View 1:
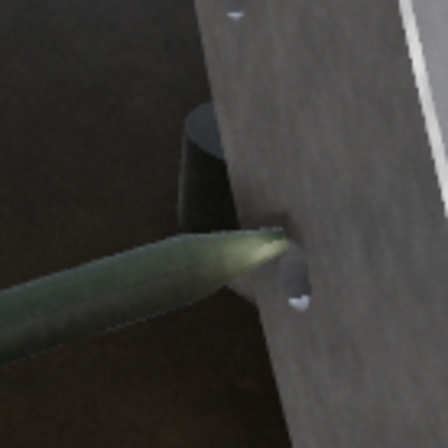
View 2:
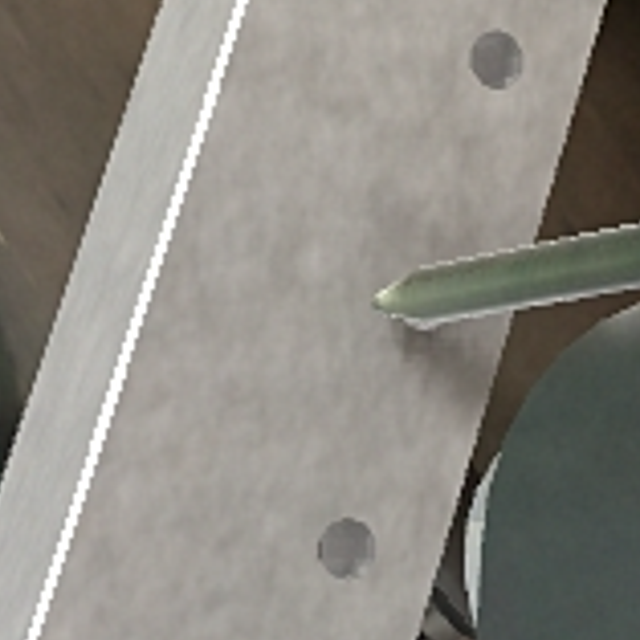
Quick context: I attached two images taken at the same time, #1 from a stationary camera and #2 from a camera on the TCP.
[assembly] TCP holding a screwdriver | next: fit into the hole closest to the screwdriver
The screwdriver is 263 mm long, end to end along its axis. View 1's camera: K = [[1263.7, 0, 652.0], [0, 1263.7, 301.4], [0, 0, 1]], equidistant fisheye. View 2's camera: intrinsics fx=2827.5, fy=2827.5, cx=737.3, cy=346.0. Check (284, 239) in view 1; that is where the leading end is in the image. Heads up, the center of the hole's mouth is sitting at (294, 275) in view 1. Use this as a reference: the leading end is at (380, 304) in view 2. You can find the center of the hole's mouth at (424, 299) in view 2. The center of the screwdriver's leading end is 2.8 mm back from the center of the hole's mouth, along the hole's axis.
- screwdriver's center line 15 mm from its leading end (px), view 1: (121, 289)
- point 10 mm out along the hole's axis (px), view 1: (194, 296)
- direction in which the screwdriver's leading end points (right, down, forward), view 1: [0.81, -0.29, 0.51]
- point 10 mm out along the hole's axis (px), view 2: (463, 291)
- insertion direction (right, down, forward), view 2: [-0.51, 0.07, 0.86]
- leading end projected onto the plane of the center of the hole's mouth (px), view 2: (369, 306)
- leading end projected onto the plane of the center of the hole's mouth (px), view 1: (311, 234)

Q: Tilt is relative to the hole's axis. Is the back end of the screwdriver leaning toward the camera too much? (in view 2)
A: No

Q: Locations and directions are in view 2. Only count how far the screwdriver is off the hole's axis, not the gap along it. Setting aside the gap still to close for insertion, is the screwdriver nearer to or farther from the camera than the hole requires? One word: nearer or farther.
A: nearer

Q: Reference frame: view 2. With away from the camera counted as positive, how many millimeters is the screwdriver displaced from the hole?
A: -6.3 mm

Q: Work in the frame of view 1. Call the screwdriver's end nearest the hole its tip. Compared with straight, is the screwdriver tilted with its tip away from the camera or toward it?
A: It's tilted with its tip toward the camera.
